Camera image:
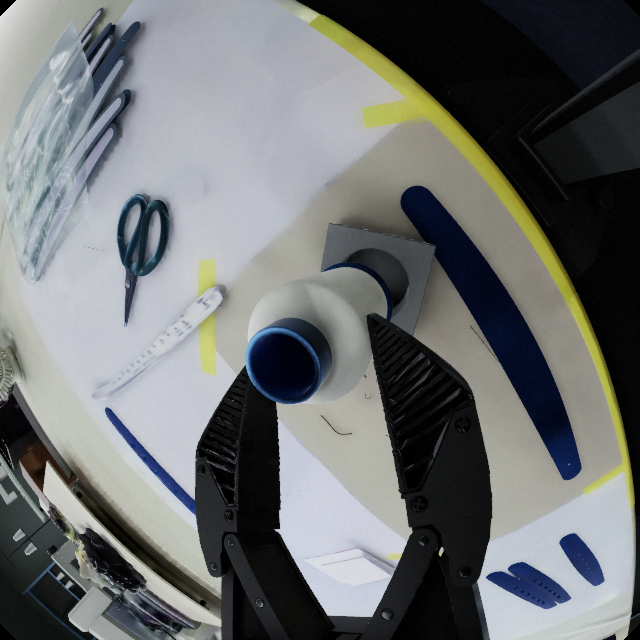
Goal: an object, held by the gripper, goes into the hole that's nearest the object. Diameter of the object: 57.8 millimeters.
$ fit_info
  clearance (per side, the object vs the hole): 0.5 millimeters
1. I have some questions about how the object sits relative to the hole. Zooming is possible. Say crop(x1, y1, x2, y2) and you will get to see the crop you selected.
crop(230, 210, 460, 440)
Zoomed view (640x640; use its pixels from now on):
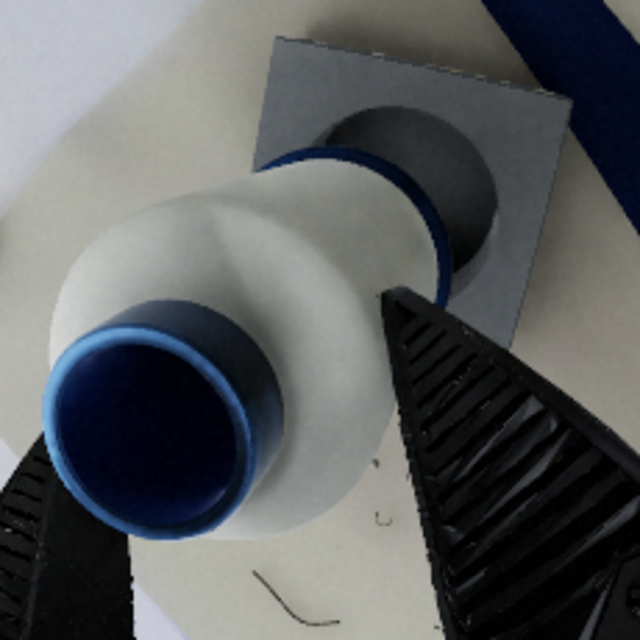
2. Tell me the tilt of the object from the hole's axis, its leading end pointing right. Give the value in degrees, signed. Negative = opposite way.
2
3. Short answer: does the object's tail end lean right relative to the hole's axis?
No
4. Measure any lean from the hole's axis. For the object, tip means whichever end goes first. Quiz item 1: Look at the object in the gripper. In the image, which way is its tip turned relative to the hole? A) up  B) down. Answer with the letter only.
B
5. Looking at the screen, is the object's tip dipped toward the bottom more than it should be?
Yes
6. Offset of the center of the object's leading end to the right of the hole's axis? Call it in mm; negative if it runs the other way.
-11
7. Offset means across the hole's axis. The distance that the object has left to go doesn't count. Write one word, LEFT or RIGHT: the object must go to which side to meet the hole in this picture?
RIGHT
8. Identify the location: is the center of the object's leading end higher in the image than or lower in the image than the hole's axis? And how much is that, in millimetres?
Lower, 7 mm
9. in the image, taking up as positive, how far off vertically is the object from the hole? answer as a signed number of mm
-7 mm
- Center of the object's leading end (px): (332,265)
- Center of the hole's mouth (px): (392,212)
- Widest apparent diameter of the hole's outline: 212 px
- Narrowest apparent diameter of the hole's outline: 205 px
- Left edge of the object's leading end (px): (219,256)
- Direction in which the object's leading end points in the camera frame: [0.30, -0.23, 0.93]
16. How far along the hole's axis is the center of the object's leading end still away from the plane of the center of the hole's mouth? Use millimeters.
Can't tell exactly from nearly end-on: probably 19 to 44 mm. A look from the side would settle it.
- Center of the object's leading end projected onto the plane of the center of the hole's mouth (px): (353,236)
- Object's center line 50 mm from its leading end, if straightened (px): (287,328)
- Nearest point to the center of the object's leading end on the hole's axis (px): (378,238)
